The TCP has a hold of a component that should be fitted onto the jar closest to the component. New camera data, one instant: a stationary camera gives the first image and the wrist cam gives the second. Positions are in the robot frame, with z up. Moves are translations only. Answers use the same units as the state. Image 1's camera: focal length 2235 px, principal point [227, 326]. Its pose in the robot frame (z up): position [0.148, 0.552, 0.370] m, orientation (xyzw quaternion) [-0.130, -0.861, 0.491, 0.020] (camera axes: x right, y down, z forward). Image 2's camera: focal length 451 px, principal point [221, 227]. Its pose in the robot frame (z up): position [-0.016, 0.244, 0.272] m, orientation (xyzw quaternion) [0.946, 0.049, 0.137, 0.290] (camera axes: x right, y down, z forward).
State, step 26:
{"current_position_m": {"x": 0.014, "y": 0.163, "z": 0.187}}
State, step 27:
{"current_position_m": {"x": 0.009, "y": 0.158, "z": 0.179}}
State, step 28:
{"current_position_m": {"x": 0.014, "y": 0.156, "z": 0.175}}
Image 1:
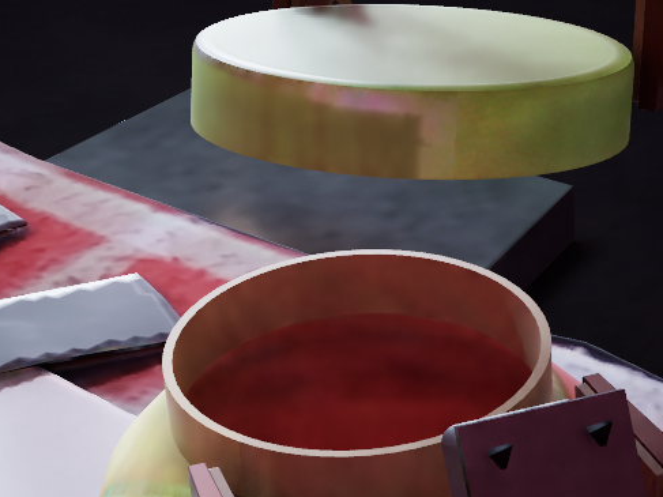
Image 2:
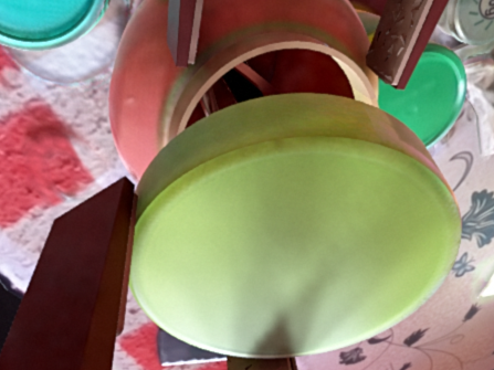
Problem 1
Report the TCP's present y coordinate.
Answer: 0.156
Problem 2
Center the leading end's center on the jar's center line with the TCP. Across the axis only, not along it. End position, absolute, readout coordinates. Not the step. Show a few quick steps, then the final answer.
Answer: Now at {"x": 0.014, "y": 0.156, "z": 0.175}
Move by {"x": 0.015, "y": 0.003, "z": 0.000}
x: 0.014 + 0.015 = 0.029
y: 0.156 + 0.003 = 0.159
z: 0.175 + 0.000 = 0.175
=> {"x": 0.029, "y": 0.159, "z": 0.175}
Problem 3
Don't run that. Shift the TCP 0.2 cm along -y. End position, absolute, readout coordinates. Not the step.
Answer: {"x": 0.014, "y": 0.154, "z": 0.175}
